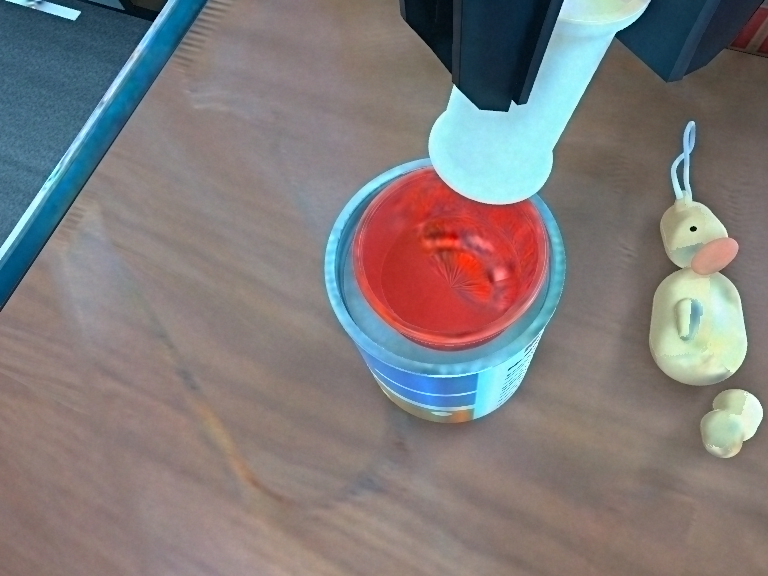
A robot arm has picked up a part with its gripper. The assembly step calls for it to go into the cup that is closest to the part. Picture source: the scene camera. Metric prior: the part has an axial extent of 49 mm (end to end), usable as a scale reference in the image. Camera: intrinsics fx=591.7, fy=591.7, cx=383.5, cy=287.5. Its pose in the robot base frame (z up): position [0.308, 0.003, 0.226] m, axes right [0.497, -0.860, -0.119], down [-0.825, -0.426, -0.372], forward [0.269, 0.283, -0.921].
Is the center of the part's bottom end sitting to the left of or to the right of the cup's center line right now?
Right
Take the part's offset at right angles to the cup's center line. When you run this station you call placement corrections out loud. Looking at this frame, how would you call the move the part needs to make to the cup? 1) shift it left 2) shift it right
1
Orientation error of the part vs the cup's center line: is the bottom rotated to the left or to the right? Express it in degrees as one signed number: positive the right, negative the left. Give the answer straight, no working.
-12.4
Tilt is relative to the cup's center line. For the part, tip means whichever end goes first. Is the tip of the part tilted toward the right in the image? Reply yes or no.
no
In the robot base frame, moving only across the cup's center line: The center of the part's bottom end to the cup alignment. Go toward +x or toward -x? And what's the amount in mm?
-x, 21 mm
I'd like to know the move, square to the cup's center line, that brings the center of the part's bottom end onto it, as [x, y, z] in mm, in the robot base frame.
[-21.4, -0.3, 0.0]
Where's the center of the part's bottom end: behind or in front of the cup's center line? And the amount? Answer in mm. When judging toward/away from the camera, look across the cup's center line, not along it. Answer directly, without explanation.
Behind, 19 mm
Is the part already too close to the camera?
No
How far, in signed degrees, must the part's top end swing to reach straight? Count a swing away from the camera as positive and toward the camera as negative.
-5.2°
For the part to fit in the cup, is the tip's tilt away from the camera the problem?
No
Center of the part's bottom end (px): (489, 153)
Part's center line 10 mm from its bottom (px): (501, 124)
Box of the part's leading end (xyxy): [427, 106, 549, 205]
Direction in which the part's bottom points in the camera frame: [-0.10, 0.44, 0.89]
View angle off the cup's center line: 25.8 degrees
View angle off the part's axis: 41.9 degrees
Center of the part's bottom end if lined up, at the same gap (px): (447, 226)
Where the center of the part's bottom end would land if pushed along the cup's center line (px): (487, 177)
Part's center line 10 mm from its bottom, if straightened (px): (491, 127)
